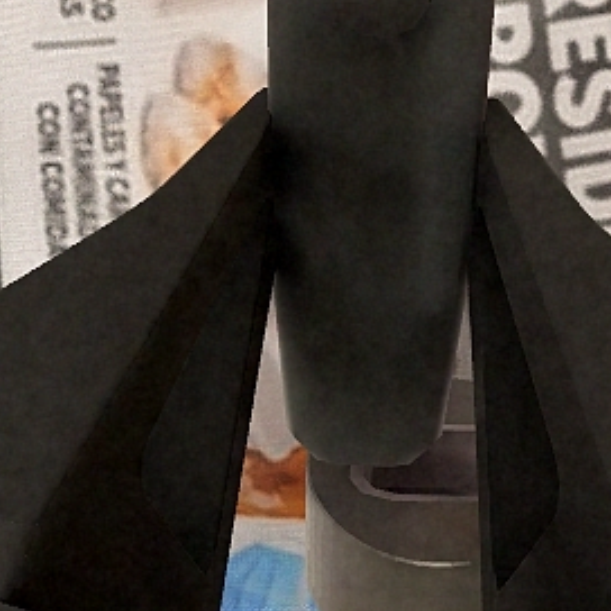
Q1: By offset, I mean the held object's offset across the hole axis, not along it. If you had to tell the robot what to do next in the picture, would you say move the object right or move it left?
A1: I'd say move it right.
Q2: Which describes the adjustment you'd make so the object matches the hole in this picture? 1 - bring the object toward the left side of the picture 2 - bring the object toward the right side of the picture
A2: 2
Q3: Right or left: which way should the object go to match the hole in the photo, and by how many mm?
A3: Right, 13 mm
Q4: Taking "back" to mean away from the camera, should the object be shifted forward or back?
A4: back
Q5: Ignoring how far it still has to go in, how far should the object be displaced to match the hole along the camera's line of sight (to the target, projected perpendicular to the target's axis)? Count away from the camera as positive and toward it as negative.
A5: +5 mm
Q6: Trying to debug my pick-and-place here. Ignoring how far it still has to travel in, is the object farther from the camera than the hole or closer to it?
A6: Closer
